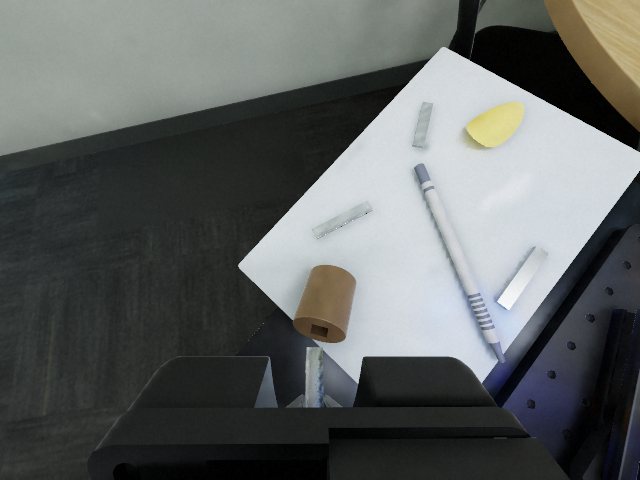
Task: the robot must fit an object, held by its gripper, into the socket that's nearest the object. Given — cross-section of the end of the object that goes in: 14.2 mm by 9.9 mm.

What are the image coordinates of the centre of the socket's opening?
(318, 330)

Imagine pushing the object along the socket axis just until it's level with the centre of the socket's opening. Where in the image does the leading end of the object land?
(320, 329)

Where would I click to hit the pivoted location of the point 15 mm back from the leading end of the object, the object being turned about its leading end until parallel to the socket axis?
(307, 376)

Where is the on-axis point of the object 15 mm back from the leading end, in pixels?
(313, 377)

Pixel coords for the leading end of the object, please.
(314, 351)

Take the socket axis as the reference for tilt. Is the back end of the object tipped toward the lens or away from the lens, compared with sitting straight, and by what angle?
Toward the lens, 6°

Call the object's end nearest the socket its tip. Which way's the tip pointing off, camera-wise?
Away from the camera.

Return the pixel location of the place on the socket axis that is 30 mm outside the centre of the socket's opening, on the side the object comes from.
(305, 378)

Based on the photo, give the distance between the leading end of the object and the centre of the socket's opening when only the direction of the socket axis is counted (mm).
14.5

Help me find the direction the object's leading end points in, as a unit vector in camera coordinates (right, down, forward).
[-0.01, -0.70, 0.71]

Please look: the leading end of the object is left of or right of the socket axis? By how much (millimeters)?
0.6 mm right

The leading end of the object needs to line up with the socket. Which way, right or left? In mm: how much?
0.6 mm left

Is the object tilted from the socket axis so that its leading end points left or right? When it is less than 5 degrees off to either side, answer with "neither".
left
